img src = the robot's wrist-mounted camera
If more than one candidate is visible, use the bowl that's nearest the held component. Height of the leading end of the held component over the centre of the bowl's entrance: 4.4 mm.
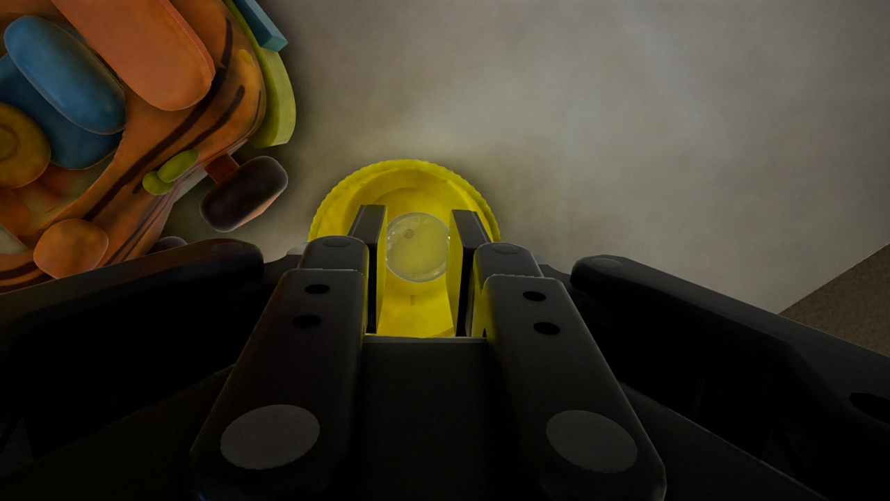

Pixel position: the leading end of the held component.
(417, 244)
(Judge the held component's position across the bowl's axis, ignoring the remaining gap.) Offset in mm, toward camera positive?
5.9 mm
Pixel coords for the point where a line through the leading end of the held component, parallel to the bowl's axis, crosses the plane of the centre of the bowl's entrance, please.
(418, 240)
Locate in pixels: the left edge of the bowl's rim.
(314, 250)
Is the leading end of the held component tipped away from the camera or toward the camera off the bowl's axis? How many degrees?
9.2° toward
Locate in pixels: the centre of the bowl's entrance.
(405, 258)
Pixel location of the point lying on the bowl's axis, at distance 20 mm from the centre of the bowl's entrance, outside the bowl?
(402, 280)
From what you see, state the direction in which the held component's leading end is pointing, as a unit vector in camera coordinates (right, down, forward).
[-0.05, -0.42, 0.91]
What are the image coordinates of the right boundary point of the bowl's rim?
(494, 266)
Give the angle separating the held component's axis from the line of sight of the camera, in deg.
23.9
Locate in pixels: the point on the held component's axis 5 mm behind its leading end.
(417, 251)
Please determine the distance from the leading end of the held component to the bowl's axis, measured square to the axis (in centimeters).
0.67
